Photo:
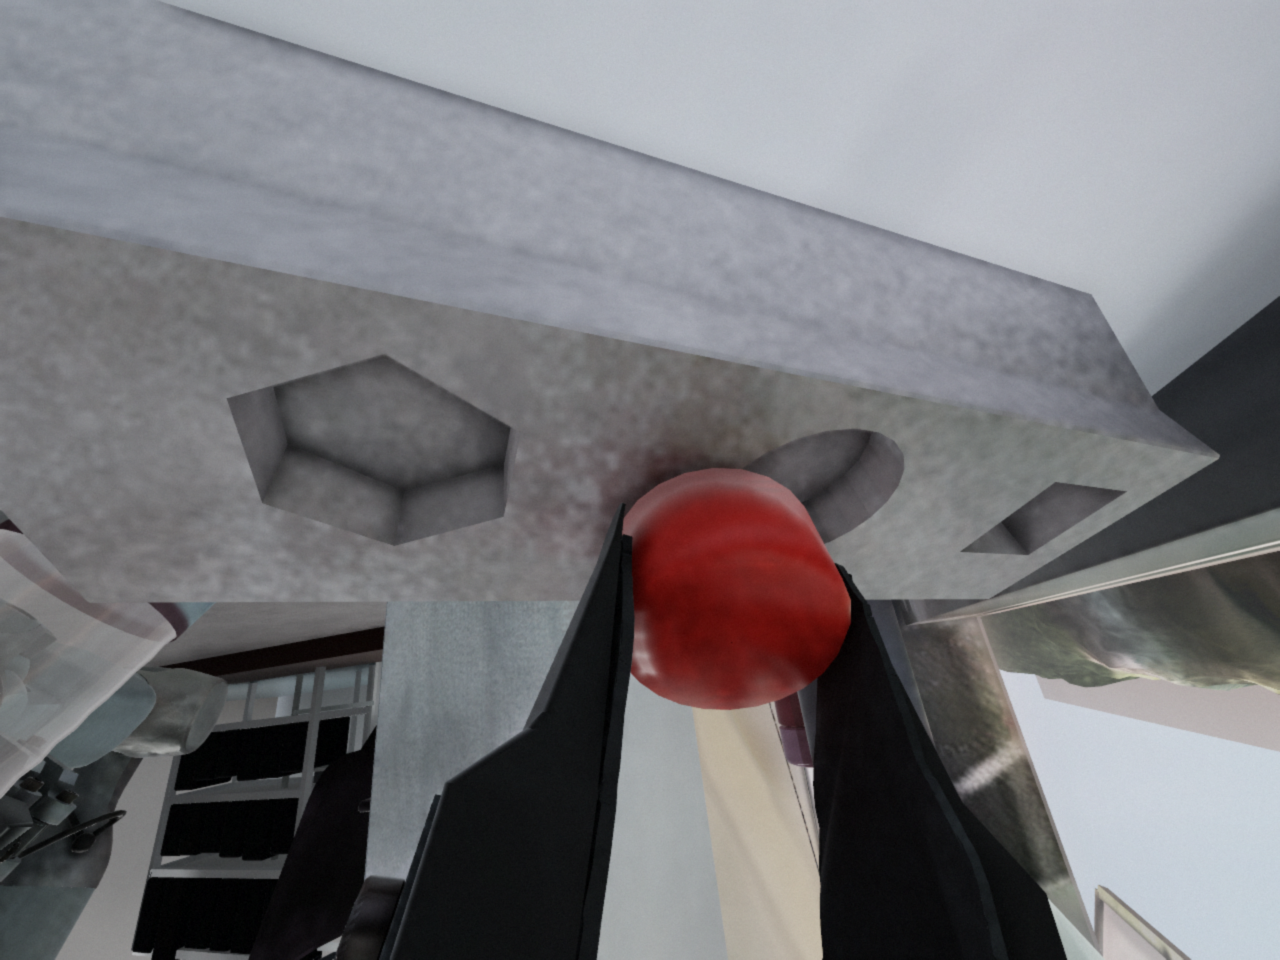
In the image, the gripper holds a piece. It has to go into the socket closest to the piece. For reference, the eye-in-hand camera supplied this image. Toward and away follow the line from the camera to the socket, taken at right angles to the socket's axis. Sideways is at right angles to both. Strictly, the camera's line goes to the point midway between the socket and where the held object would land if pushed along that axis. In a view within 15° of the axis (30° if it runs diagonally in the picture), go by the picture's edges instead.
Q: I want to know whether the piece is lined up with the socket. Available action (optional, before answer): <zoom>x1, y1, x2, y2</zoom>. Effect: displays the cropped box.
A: <zoom>360, 300, 990, 930</zoom>
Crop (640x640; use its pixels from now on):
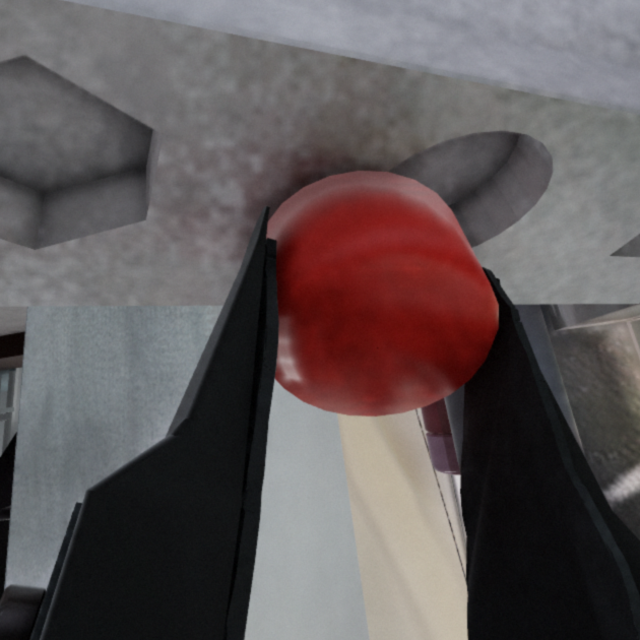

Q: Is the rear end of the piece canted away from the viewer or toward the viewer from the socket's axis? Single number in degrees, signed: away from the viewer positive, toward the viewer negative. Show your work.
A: If it were straight, the piece would be seen about 61° from end-on
It's seen about 41° from end-on
Its rear end leans 61 - 41 = 20° toward the viewer, so its leading end points away from the viewer
Final answer: -20

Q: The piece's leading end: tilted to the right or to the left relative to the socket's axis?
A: right
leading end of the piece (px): (359, 257)
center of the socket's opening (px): (450, 206)
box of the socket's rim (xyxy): [351, 130, 553, 262]
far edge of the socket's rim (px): (462, 251)
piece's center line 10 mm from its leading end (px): (368, 304)
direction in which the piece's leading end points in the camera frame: [0.00, -0.52, 0.86]
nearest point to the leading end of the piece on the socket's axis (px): (465, 234)
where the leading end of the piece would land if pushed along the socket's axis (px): (349, 227)
